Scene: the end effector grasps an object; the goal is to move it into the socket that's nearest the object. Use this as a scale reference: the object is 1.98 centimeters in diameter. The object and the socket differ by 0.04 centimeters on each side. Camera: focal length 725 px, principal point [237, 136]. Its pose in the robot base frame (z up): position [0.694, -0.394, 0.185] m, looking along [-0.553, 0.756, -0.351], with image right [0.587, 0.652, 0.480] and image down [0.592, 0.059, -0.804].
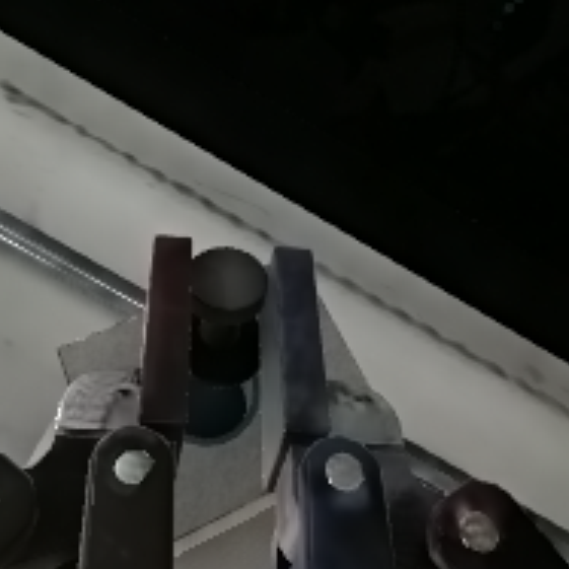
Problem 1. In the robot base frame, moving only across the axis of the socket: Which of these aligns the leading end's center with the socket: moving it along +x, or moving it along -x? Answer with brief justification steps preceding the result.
Move right ≈ -0.5 mm, along [0.70, 0.63, 0.33]
Move to the far side ≈ -3.3 mm, along [-0.69, 0.50, 0.52]
x: -0.5 × 0.7 + -3.3 × -0.69 = 1.9 mm
Final answer: +x

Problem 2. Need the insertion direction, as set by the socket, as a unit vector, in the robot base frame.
[-0.16, 0.59, -0.79]

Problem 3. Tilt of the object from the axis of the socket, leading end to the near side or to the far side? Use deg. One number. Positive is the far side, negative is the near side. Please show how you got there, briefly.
If it were straight, the object would be seen about 19° from end-on
It's seen about 37° from end-on
Its tail end leans 37 - 19 = 18° to the far side, so its leading end points to the near side
Final answer: -18

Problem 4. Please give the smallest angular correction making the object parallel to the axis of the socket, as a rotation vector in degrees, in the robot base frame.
[11, 12, 7]

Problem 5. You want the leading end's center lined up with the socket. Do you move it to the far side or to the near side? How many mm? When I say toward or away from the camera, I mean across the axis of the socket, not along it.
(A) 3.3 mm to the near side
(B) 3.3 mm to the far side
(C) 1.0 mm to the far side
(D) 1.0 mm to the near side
A

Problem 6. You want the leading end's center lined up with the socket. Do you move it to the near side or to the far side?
Near side
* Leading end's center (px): [217, 347]
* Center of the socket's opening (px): [206, 389]
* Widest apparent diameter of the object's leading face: 97 px
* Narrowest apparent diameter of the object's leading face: 81 px
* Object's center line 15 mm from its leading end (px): [223, 300]
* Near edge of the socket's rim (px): [197, 438]
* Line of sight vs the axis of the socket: 16°
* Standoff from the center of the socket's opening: 18.8 mm
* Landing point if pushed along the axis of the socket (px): [211, 375]
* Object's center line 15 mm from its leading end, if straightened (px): [222, 321]
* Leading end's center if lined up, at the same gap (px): [212, 362]
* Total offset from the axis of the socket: 3.3 mm
